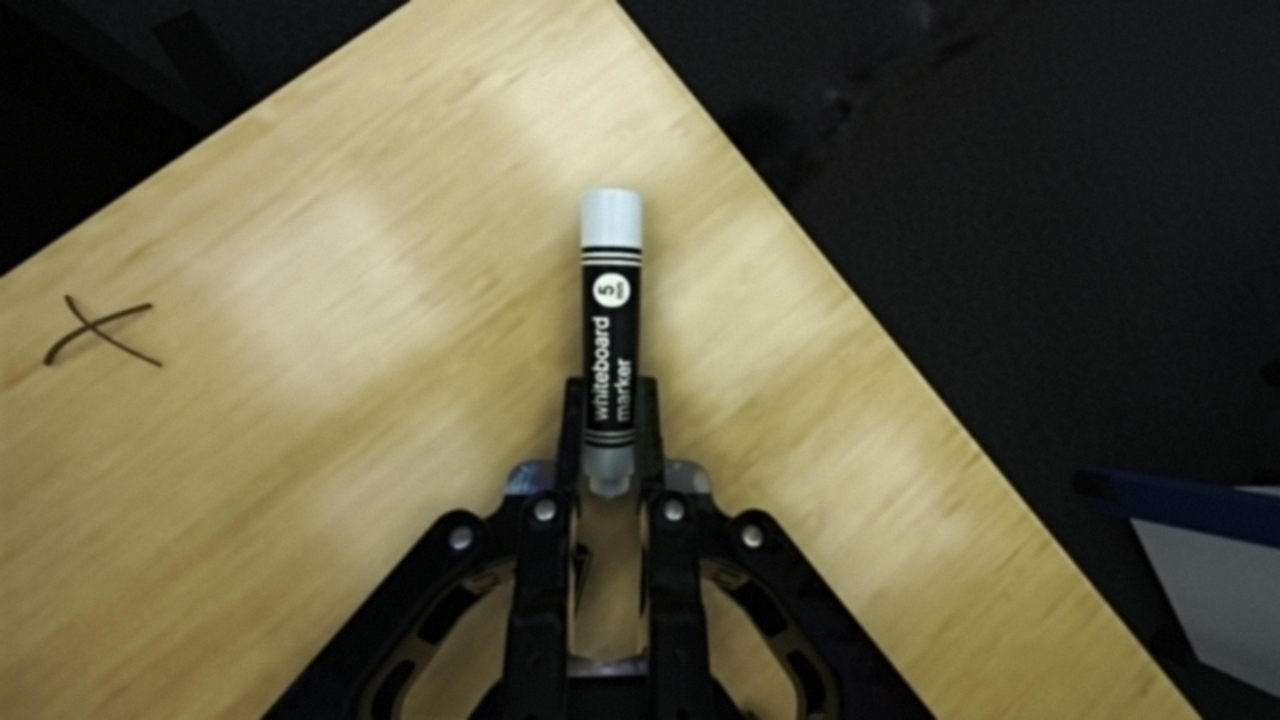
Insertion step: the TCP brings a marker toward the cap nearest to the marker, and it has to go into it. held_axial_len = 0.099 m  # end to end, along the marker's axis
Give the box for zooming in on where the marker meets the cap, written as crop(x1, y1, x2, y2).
crop(460, 350, 720, 610)
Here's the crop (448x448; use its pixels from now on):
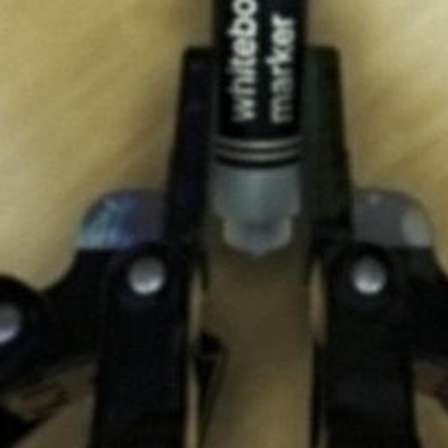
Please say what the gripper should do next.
Tilt the marker's back end 14° to the right and 13° further from the camera, pivoting on its leading end. Shift the marker 9 mm to the left and 1 mm nearer to the camera. Then push it straight in.
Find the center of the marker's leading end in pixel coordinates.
(257, 256)
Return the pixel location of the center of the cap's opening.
(188, 340)
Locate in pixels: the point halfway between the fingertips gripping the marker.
(260, 73)
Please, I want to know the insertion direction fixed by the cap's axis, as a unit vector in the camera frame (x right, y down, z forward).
[-0.25, 0.96, -0.07]
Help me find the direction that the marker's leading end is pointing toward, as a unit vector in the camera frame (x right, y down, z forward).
[-0.02, 0.99, 0.15]
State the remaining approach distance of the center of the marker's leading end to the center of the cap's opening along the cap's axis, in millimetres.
18 mm
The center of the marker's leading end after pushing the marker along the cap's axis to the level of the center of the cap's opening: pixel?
(232, 349)
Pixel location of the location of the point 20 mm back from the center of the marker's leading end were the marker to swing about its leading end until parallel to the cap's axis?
(283, 157)
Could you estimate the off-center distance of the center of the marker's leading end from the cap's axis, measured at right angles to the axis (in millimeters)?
9
